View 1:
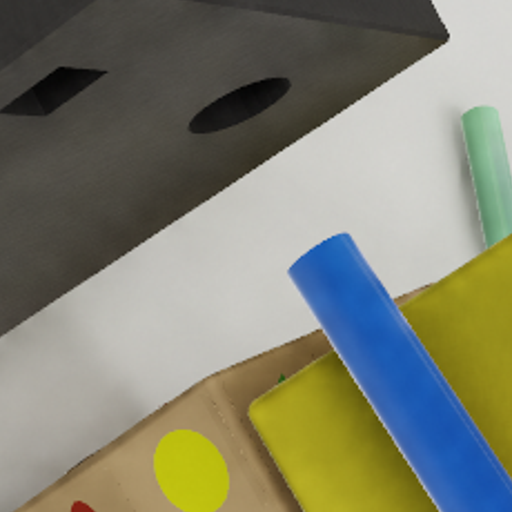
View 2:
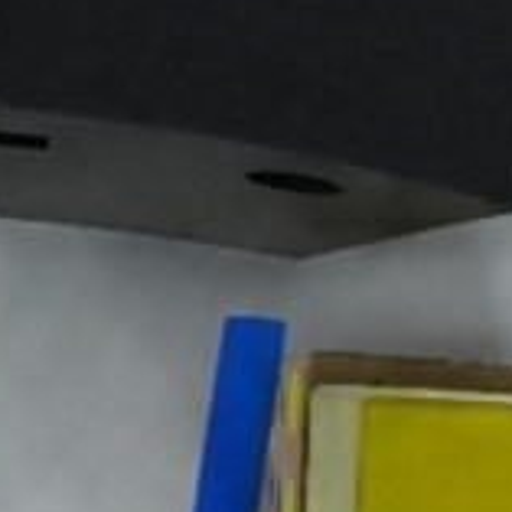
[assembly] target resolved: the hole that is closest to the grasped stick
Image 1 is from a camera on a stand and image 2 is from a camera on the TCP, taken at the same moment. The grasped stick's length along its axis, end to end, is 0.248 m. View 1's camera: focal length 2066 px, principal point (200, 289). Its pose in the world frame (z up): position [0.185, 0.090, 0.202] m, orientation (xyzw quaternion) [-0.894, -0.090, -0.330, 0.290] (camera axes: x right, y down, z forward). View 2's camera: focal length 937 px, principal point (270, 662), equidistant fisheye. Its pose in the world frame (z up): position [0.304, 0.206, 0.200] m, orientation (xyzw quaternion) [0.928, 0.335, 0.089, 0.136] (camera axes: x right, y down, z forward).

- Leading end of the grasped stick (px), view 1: (317, 252)
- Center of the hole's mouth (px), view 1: (239, 105)
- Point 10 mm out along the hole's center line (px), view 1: (281, 188)
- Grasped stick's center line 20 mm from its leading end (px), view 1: (423, 413)
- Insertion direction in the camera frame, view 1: [-0.43, -0.88, 0.21]
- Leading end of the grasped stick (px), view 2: (255, 320)
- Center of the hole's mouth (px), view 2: (295, 183)
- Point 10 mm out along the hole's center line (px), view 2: (283, 258)
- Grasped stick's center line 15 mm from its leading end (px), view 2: (238, 438)
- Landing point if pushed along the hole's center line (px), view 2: (278, 177)
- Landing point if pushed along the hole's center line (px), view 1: (238, 97)
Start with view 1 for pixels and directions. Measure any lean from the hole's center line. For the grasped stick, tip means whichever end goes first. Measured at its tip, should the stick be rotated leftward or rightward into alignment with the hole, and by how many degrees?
Rightward, 6°
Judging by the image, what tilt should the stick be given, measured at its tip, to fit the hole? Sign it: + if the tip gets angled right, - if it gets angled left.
6°
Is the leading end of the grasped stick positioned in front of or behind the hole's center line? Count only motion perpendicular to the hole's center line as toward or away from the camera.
In front
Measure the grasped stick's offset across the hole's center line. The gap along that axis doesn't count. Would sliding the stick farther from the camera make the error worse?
No
